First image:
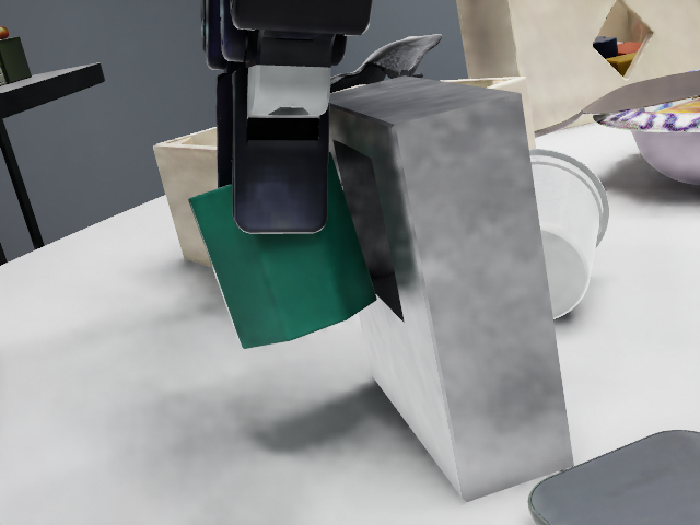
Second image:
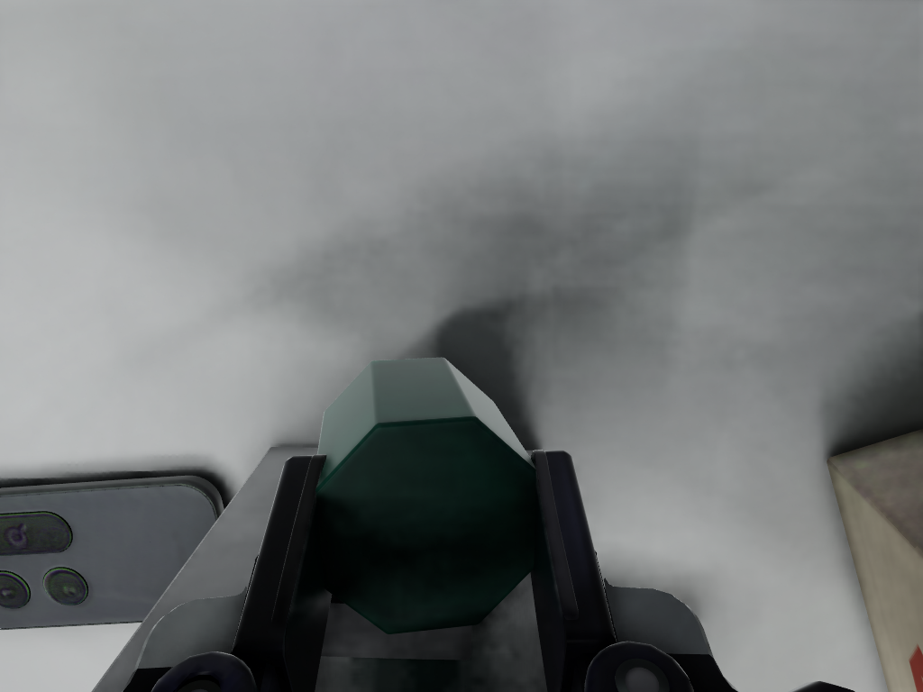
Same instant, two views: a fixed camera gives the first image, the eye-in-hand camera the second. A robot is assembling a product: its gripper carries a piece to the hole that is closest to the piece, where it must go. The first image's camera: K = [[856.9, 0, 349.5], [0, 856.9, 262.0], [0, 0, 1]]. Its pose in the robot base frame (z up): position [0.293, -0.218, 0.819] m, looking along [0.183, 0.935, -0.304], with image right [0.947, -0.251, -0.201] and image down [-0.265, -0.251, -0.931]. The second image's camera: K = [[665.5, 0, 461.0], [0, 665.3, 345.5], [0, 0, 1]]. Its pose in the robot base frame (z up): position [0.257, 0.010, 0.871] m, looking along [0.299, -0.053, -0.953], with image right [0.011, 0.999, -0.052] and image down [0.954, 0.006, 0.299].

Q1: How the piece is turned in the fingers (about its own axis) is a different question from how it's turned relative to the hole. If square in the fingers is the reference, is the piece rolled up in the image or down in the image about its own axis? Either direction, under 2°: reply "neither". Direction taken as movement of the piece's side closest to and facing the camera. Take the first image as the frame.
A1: up

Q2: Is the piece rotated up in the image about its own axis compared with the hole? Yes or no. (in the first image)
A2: yes

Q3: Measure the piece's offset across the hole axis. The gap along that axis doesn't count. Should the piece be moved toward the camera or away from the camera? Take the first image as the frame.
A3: toward the camera

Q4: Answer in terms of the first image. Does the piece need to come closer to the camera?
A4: Yes.

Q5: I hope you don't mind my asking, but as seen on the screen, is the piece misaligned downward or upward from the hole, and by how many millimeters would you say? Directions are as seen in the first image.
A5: Upward, 1.3 mm

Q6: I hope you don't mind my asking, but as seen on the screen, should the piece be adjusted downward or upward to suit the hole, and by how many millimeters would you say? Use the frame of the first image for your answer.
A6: Downward, 1.3 mm

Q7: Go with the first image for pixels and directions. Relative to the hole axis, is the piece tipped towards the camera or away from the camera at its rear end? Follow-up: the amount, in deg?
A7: 0°

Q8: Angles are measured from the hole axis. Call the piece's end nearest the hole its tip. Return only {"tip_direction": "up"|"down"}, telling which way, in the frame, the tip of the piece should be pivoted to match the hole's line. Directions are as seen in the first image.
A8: {"tip_direction": "down"}

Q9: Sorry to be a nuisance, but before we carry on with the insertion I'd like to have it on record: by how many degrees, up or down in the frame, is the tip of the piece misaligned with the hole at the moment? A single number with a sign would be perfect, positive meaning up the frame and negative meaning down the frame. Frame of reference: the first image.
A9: +3°
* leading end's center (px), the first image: (348, 225)
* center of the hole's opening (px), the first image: (366, 226)
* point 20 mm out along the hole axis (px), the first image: (291, 246)
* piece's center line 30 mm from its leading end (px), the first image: (240, 261)
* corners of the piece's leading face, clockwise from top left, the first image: (319, 154), (332, 150), (379, 300), (363, 293)
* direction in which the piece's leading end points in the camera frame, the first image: [0.93, -0.32, 0.18]
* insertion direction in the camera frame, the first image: [0.95, -0.26, 0.18]
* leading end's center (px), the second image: (423, 565)
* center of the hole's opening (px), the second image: (377, 579)
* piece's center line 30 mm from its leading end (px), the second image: (417, 421)
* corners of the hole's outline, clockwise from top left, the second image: (309, 520), (477, 523), (470, 660), (244, 654)
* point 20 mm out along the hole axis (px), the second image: (372, 488)
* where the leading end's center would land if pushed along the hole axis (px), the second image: (423, 576)
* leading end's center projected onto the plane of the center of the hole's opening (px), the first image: (358, 223)

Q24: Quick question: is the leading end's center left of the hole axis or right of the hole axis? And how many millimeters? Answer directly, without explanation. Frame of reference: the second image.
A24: right, 9.1 mm

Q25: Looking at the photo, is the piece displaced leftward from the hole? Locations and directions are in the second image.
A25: No

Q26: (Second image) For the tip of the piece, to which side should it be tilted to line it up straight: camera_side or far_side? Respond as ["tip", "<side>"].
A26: ["tip", "far_side"]

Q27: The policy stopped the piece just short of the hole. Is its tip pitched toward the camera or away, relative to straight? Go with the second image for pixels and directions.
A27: Its tip is pitched toward the camera.
